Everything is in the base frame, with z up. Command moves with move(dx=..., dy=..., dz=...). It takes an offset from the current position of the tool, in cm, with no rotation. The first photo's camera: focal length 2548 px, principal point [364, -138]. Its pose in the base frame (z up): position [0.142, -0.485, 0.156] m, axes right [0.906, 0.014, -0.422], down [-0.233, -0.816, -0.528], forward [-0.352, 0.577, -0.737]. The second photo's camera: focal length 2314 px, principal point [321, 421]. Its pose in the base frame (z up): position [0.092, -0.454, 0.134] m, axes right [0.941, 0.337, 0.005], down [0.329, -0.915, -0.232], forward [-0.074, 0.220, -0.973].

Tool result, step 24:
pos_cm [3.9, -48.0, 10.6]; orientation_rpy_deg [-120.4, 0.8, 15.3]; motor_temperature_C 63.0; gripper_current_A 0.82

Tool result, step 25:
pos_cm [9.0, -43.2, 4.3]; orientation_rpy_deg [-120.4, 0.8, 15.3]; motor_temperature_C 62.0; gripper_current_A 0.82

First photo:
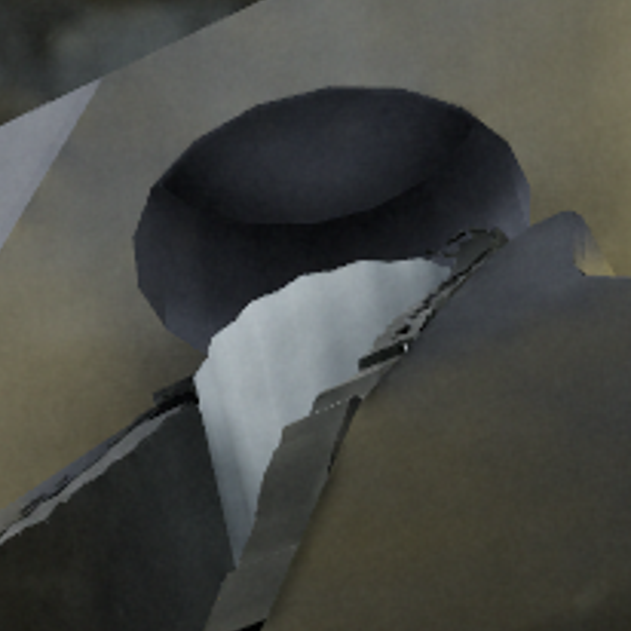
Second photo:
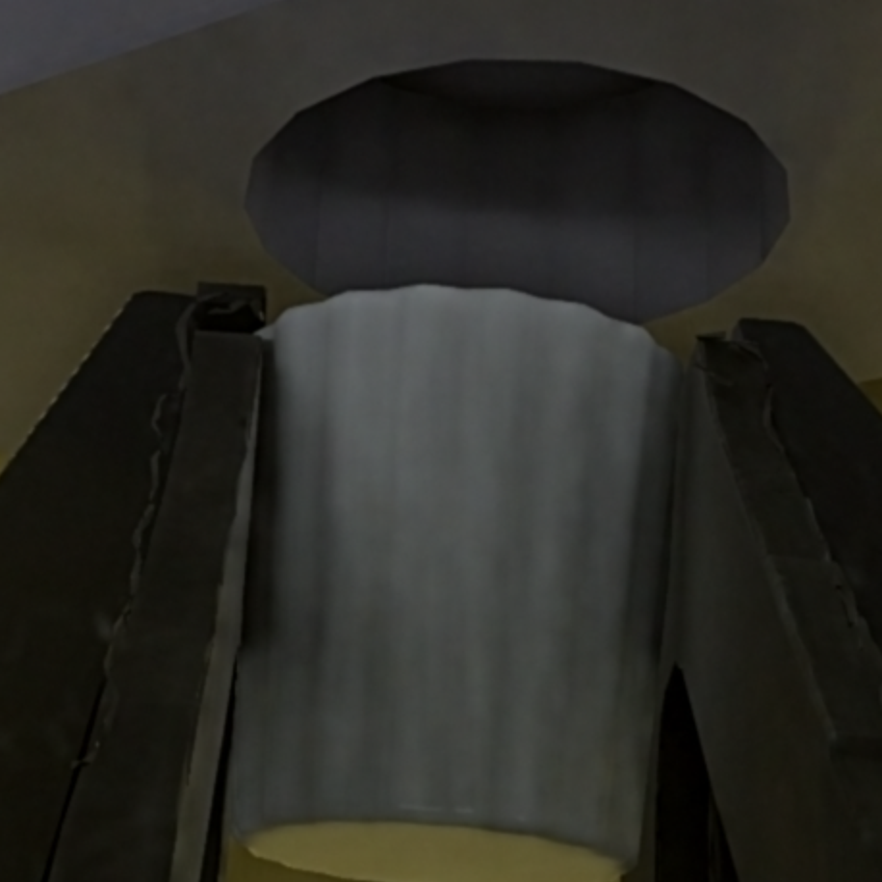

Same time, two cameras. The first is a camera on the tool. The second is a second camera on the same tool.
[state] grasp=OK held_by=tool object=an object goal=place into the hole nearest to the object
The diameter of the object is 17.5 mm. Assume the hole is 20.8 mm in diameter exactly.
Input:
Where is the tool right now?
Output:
[9.0, -43.2, 4.3]

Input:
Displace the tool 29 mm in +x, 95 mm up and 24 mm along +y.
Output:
move(dx=2.9, dy=2.4, dz=9.5)
